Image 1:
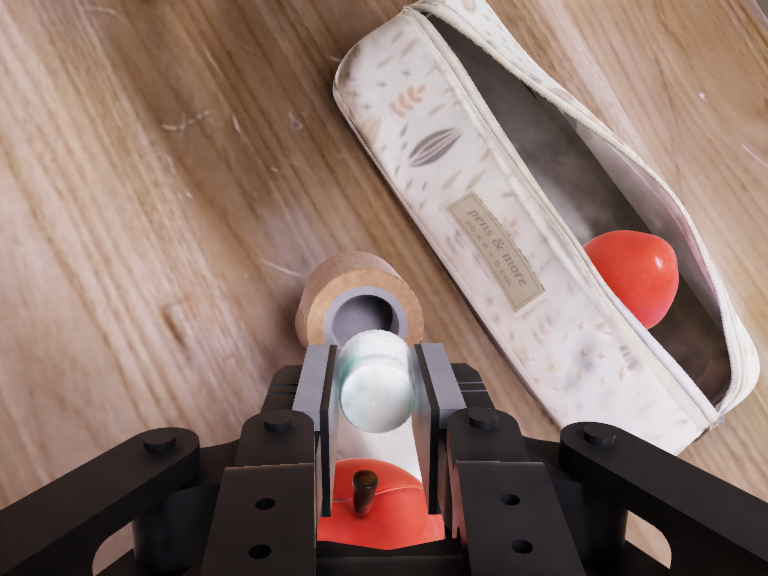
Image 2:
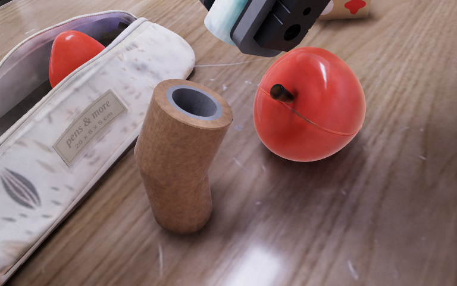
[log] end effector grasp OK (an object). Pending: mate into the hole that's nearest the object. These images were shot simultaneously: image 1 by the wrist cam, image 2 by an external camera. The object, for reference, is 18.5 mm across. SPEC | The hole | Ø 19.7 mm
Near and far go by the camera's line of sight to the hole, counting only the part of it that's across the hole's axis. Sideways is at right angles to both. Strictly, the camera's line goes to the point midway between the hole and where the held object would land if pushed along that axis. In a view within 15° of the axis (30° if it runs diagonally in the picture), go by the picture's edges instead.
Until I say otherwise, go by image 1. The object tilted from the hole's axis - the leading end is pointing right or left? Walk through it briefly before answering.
Leading end at [375, 366]
10 mm back along its center line: [376, 382]
If it were straight, that would be at [381, 380]
The difference has a component of 5.1 px left
At about 4.44 px/mm, that's 5.1 / 4.44 = 1.1 mm
Its tail end leans asin(1.1 / 10) = 6° that way, so its leading end points right
Final answer: right
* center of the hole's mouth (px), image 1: [365, 327]
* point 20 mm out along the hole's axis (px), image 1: [374, 348]
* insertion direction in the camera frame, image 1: [-0.15, -0.21, 0.97]
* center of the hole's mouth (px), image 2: [194, 102]
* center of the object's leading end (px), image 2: [227, 31]
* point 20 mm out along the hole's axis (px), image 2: [212, 59]
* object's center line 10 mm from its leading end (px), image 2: [239, 7]
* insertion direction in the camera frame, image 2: [-0.37, 0.76, 0.54]
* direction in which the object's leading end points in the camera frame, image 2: [-0.45, 0.68, 0.58]
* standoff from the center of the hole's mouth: 32.9 mm
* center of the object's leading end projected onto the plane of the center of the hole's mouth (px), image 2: [197, 104]
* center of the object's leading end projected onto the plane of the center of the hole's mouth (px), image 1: [360, 329]

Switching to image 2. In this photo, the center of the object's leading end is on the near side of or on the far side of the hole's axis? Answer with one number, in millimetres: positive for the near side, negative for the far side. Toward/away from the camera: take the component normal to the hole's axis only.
0.9

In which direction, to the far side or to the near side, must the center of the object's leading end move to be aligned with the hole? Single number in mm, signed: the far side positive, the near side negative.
0.9

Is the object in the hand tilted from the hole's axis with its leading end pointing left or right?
left

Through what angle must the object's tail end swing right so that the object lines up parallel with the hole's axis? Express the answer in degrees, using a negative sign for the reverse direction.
-5
